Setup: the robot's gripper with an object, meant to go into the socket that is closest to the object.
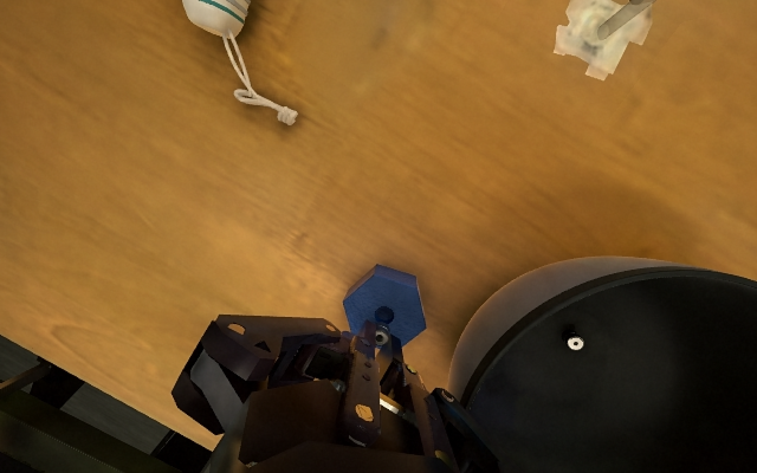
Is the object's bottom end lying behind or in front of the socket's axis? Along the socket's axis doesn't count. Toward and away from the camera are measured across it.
behind
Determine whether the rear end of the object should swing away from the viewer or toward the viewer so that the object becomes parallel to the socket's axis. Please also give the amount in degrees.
0°
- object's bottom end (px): (381, 329)
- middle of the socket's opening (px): (384, 315)
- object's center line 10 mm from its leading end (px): (379, 338)
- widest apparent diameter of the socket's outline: 20 px
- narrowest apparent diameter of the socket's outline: 18 px
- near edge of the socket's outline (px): (385, 306)
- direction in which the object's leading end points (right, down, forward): [0.10, -0.22, 0.97]
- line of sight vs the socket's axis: 28°
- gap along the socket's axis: 12.5 mm
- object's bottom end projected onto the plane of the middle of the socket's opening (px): (382, 319)
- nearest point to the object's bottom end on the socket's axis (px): (382, 325)
